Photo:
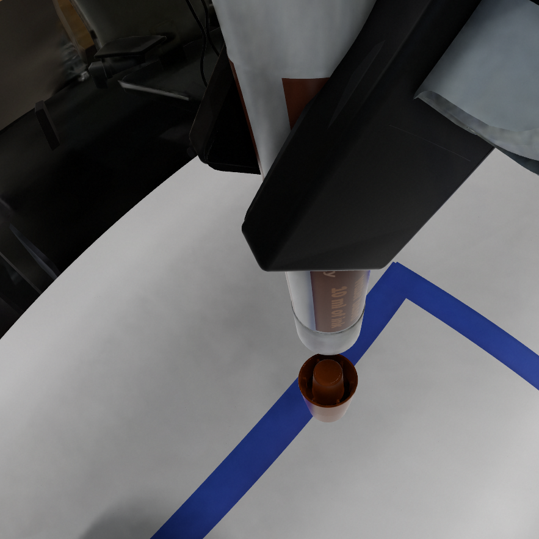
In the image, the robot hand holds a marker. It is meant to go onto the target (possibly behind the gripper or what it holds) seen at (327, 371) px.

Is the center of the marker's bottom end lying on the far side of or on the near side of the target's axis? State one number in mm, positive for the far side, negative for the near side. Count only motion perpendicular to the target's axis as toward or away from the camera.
+8.2
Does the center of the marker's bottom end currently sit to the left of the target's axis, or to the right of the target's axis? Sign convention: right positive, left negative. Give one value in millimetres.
+0.4
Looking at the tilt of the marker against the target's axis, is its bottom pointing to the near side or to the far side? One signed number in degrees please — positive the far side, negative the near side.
+9
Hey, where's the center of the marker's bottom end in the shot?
(328, 324)
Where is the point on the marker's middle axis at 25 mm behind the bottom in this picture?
(327, 282)
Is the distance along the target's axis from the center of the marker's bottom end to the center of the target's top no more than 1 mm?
No
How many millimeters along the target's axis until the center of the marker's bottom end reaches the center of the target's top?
13.2 mm
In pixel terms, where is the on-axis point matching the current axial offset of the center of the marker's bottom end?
(327, 351)
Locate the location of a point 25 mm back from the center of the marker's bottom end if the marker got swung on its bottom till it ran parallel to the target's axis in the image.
(326, 267)
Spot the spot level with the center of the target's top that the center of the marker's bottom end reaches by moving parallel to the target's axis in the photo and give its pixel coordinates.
(328, 346)
